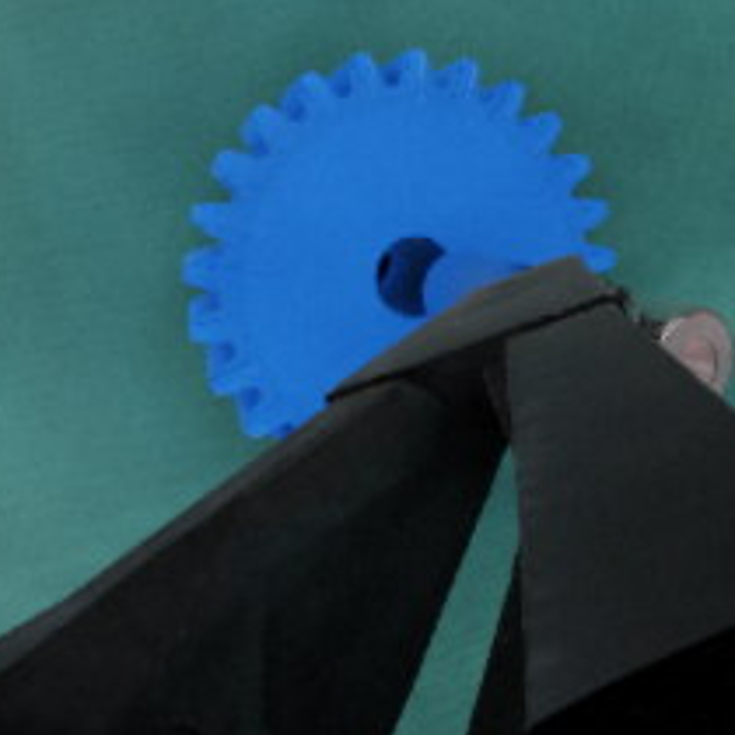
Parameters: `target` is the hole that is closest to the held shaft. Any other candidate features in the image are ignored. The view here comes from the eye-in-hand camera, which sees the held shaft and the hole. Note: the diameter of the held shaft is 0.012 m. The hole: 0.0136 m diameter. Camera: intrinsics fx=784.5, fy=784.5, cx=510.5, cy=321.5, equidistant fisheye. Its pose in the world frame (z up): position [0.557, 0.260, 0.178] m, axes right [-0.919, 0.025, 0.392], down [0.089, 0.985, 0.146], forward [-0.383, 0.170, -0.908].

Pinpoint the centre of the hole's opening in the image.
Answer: (416, 277)

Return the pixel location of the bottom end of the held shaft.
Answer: (457, 289)

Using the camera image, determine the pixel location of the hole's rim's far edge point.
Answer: (450, 289)

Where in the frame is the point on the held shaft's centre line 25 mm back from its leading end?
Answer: (552, 320)

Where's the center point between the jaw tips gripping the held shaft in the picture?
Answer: (585, 329)

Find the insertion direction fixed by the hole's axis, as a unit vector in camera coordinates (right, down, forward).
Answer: [-0.39, -0.15, 0.91]

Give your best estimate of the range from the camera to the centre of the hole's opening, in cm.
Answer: 13.9 cm

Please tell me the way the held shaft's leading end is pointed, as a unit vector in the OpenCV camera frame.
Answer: [-0.53, -0.19, 0.83]

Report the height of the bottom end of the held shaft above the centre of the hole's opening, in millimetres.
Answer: 22

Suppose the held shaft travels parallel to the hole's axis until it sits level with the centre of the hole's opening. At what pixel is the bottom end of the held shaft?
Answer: (416, 276)

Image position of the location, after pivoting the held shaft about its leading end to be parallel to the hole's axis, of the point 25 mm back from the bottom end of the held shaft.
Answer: (525, 312)

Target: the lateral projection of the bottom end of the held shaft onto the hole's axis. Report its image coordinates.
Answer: (456, 291)

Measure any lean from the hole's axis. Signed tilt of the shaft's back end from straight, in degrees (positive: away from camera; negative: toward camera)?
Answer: +9°

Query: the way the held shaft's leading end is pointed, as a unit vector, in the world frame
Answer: [0.15, -0.06, -0.99]

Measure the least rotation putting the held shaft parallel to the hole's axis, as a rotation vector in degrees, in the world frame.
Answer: [3, 9, 0]

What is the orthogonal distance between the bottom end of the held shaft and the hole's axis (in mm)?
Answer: 0
